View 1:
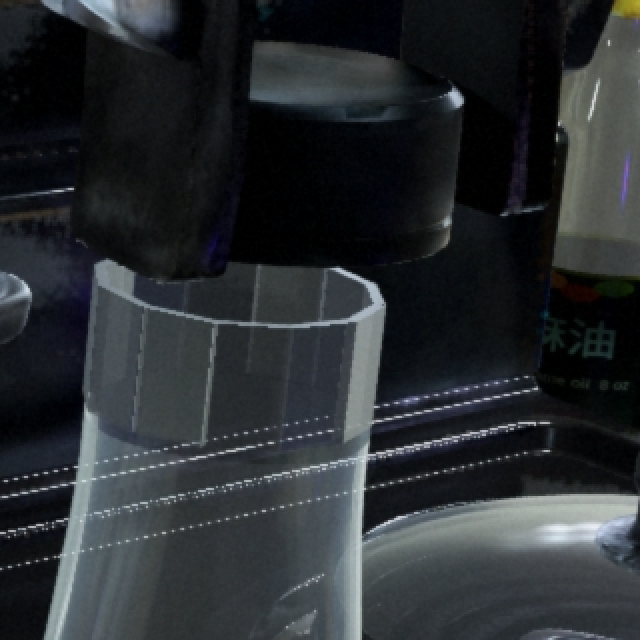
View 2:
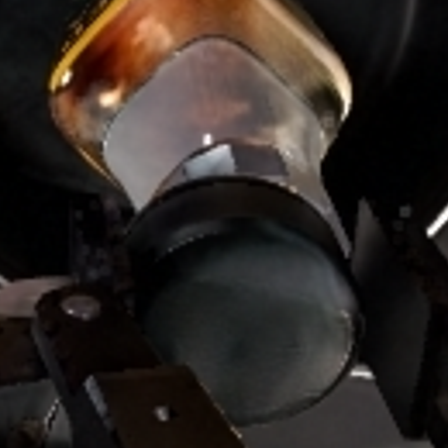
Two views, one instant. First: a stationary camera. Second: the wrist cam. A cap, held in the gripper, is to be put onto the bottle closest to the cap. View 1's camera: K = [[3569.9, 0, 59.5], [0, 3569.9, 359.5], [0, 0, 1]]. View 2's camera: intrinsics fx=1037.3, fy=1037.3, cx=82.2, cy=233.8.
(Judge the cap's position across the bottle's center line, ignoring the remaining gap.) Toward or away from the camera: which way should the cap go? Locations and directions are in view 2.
Away from the camera
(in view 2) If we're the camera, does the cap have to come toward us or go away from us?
away from us
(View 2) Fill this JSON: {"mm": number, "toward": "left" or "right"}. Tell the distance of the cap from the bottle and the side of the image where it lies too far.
{"mm": 4.2, "toward": "left"}
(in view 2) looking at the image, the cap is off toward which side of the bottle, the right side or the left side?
the left side
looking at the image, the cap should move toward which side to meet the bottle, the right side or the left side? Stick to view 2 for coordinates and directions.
the right side
